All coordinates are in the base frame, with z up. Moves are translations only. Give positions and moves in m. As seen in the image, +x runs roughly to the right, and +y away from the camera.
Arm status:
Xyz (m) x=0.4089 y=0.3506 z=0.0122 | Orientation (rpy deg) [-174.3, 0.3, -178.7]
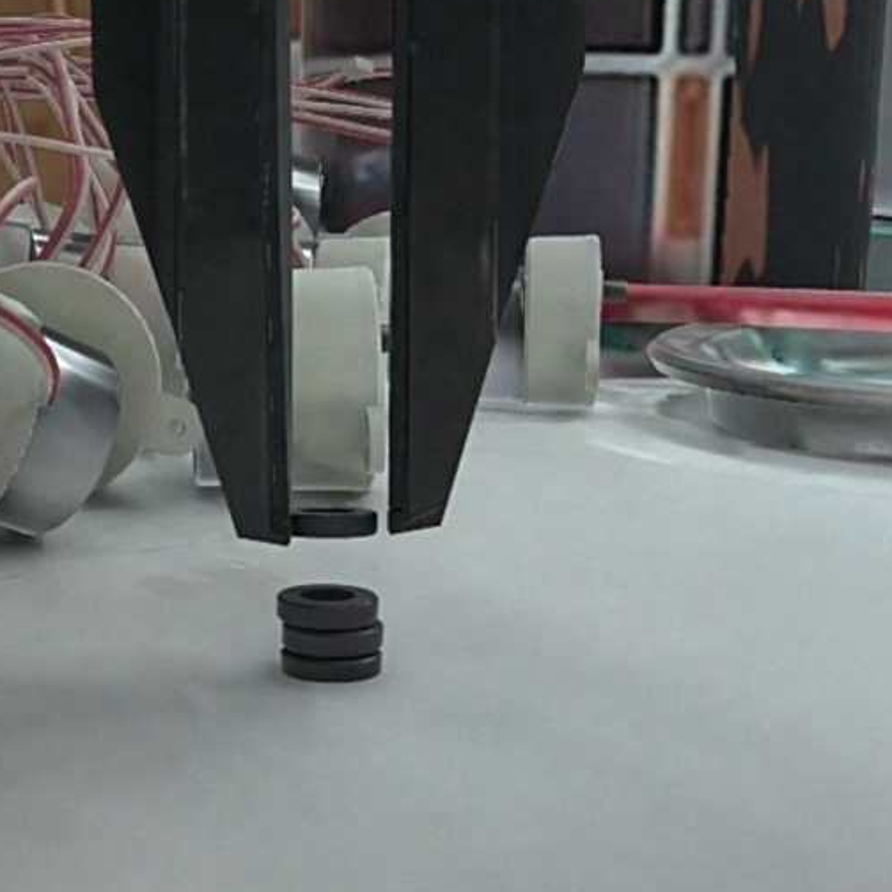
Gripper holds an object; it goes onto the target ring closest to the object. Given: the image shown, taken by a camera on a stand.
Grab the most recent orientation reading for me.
[-174.3, 0.3, -178.7]

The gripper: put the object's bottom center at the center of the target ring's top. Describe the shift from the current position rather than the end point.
x=0.0002 y=-0.0025 z=-0.0052
